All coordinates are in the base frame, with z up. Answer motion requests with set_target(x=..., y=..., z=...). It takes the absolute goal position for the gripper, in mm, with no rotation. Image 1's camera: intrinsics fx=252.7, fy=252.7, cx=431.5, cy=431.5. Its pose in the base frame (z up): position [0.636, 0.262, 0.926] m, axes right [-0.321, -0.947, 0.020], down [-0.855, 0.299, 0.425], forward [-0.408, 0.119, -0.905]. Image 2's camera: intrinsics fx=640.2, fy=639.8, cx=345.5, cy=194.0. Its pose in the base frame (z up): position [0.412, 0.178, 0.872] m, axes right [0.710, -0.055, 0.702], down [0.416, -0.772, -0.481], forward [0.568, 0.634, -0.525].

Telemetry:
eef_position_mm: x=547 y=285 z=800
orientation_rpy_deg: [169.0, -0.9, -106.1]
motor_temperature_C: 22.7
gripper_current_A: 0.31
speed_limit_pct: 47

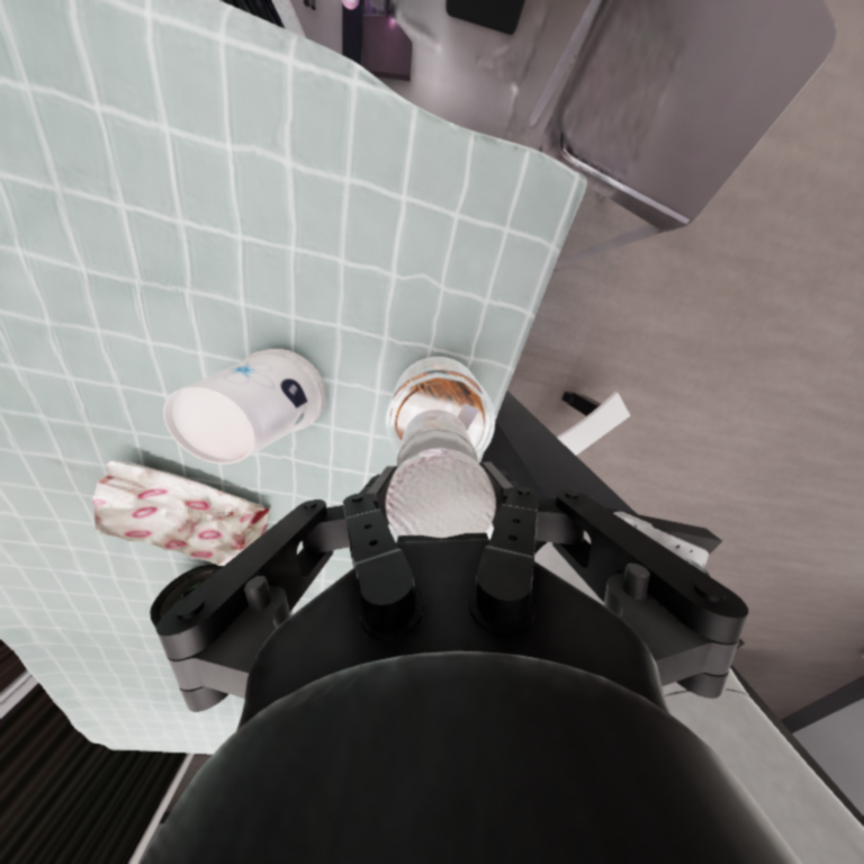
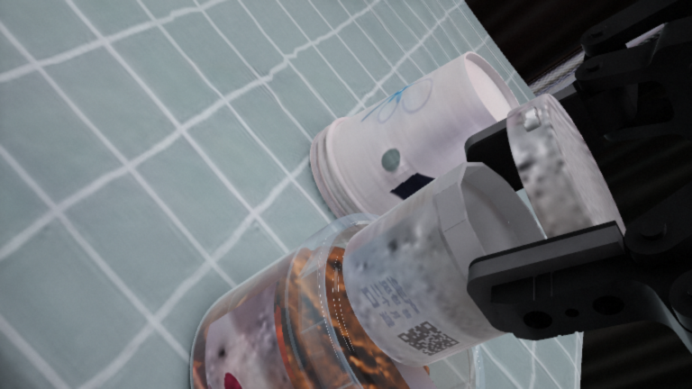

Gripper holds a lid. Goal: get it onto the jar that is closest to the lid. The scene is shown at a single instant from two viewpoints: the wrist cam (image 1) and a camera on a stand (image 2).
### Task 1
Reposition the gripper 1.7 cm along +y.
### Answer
set_target(x=547, y=302, z=800)
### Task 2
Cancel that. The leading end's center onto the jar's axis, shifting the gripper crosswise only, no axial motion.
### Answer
set_target(x=550, y=285, z=800)
